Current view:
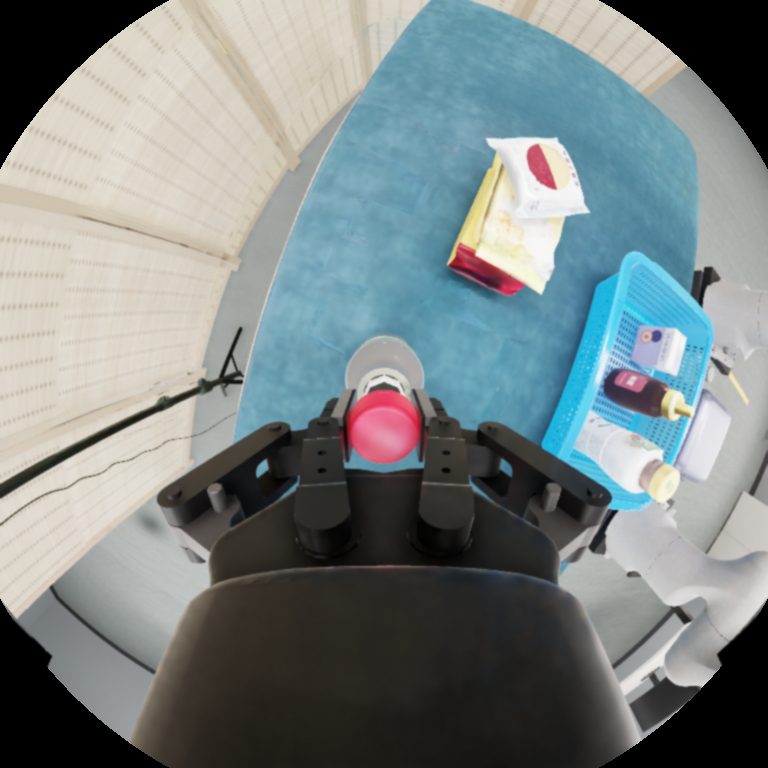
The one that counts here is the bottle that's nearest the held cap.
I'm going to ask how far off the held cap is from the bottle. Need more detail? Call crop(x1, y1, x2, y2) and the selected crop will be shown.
crop(340, 360, 460, 480)
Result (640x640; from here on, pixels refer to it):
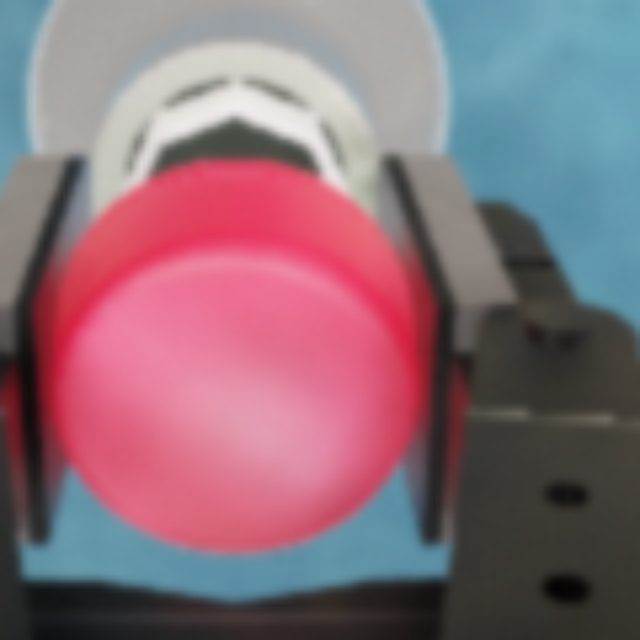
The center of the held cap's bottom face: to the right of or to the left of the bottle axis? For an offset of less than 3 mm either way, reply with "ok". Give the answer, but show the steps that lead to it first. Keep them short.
Leading end at x=234, y=322, bottle at x=234, y=218
Gap along the axis ≈ 31.9 mm
Pushed straight on, it lands at x=237, y=224
Its miss has a component of 2.8 px to the right
Scale that way ≈ 9.43 px/mm
Offset = 2.8 / 9.43 = 0.3 mm
=> ok
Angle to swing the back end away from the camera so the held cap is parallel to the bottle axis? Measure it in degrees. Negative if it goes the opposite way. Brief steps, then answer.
Leading end at x=234, y=322
10 mm back along its center line: x=234, y=376
If it were straight, that would be at x=233, y=362
The difference has a component of 15.1 px further from the camera
At about 11.47 px/mm, that's 15.1 / 11.47 = 1.3 mm
Its back end leans asin(1.3 / 10) = 7° that way, so its leading end points nearer to the camera
=> -7
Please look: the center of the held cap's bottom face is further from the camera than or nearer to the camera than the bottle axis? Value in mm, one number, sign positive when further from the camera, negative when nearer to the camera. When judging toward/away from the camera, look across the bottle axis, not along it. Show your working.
Leading end at x=234, y=322, bottle at x=234, y=218
Gap along the axis ≈ 31.9 mm
Pushed straight on, it lands at x=237, y=224
Its miss has a component of 5.8 px further from the camera
Scale that way ≈ 9.09 px/mm
Offset = 5.8 / 9.09 = 0.6 mm
=> 0.6
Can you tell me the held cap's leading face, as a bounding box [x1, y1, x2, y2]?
[59, 157, 410, 471]
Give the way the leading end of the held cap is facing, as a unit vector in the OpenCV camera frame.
[0.00, -0.34, 0.94]
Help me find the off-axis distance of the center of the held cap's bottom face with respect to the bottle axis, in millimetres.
0.7
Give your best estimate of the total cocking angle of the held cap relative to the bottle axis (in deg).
8
